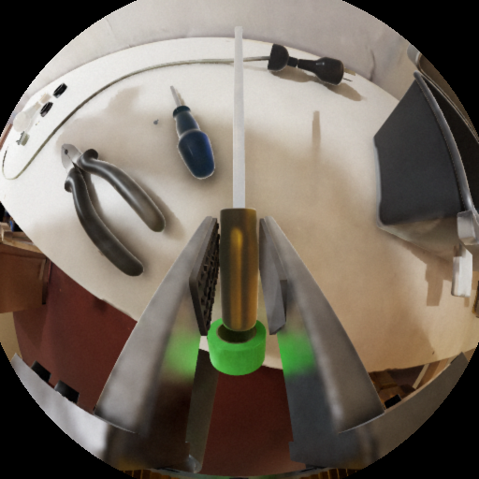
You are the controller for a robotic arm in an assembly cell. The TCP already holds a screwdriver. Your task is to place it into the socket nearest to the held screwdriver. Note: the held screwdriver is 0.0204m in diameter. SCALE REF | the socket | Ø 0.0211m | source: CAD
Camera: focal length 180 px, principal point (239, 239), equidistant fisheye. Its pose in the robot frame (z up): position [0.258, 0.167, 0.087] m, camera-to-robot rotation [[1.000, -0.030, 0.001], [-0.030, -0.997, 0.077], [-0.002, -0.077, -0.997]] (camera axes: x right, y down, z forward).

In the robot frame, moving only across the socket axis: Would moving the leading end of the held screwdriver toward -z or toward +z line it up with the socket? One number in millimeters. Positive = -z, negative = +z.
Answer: -4.0

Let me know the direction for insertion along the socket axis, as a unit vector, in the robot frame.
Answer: [0.00, -0.97, -0.24]

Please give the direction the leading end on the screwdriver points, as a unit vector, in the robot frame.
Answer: [-0.02, -0.98, -0.20]

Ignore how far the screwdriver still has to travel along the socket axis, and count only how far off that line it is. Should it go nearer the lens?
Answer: Yes

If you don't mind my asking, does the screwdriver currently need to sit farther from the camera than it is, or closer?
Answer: closer

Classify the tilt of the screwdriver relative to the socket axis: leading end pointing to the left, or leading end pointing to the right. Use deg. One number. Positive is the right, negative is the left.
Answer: -1

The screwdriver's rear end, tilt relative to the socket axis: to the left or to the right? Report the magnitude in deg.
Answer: Right, 1°

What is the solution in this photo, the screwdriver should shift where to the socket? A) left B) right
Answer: A

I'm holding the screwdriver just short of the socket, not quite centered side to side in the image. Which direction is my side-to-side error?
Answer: Rightward.

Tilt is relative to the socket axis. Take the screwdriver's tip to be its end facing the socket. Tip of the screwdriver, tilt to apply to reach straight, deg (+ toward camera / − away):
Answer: -2°

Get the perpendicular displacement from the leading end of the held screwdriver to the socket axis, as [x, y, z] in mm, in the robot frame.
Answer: [-1.8, -1.0, 4.0]

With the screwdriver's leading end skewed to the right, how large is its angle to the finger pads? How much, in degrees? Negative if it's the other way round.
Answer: 0
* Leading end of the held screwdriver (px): (239, 324)
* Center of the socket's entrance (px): (236, 330)
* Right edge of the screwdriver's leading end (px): (254, 324)
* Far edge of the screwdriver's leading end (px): (238, 317)
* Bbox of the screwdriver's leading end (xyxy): [224, 317, 254, 333]
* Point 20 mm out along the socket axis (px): (234, 300)
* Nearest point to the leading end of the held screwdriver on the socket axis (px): (236, 329)
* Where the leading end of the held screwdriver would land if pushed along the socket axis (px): (239, 326)
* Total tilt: 2°
